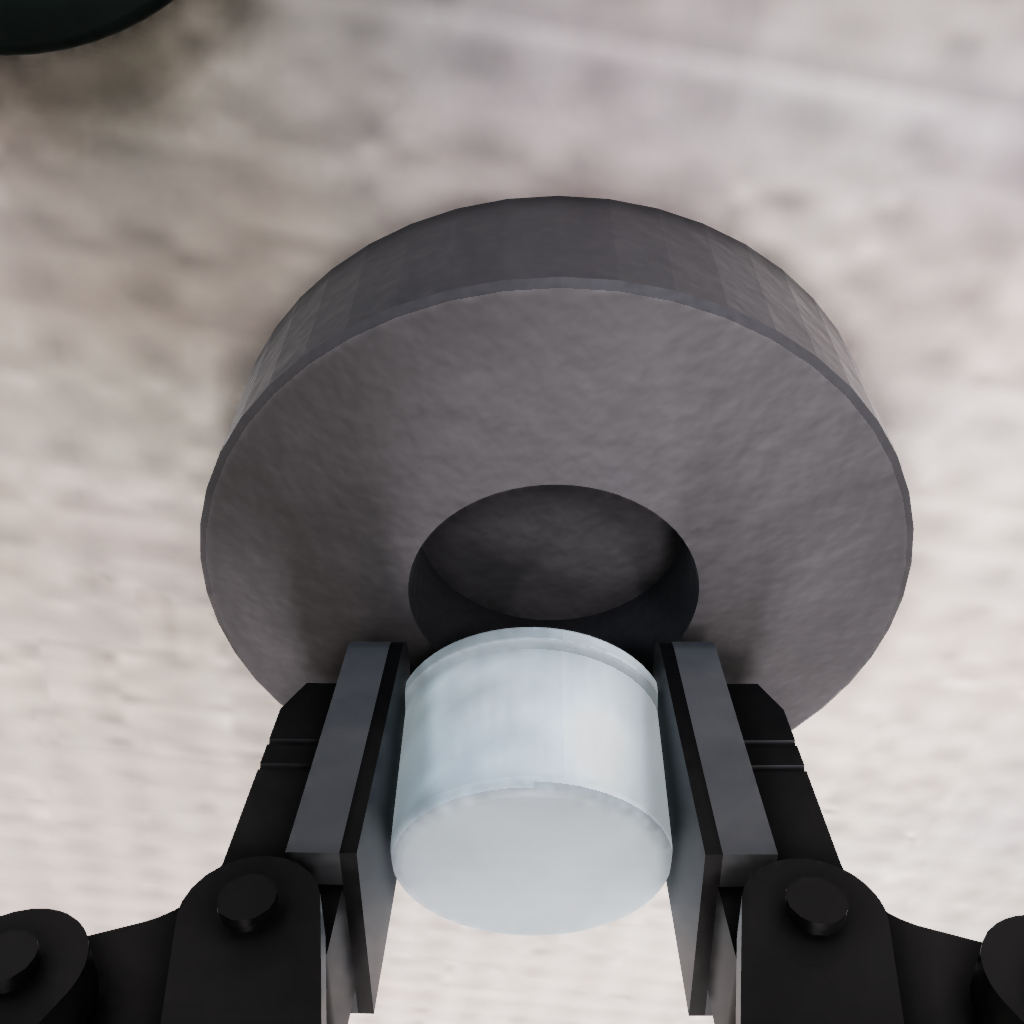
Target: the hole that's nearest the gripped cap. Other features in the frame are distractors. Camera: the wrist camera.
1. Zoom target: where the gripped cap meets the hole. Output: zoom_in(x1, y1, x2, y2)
zoom_in(220, 340, 850, 970)
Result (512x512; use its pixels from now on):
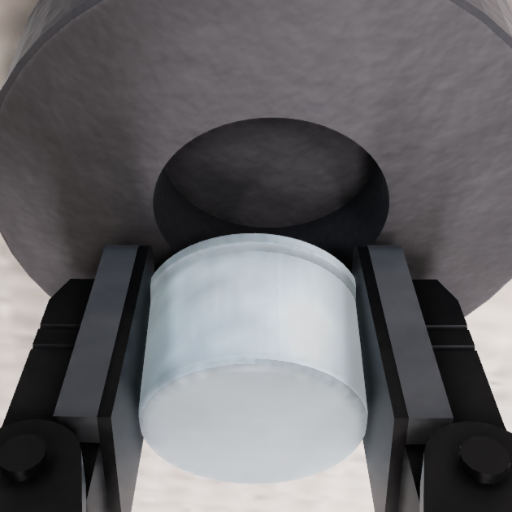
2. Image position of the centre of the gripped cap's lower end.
(253, 305)
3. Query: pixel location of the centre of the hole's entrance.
(270, 209)
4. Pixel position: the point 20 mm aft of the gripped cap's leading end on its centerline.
(252, 420)
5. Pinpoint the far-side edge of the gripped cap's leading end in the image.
(254, 368)
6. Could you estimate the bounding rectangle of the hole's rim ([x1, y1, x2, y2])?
[153, 117, 388, 285]
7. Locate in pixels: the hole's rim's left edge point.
(153, 210)
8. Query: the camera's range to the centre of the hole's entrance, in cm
12.4 cm
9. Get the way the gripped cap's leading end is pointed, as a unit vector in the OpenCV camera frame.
[0.02, -0.65, 0.76]
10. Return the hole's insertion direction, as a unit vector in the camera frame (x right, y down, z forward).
[0.02, -0.65, 0.76]
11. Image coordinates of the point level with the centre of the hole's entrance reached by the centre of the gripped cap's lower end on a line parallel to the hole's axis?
(253, 283)
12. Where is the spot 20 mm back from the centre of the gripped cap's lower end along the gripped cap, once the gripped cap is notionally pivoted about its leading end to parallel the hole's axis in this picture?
(252, 420)
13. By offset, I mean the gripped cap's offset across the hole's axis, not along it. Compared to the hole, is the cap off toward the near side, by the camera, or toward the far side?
Toward the far side, 16.9 mm.
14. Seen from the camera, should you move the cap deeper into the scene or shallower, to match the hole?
Shallower
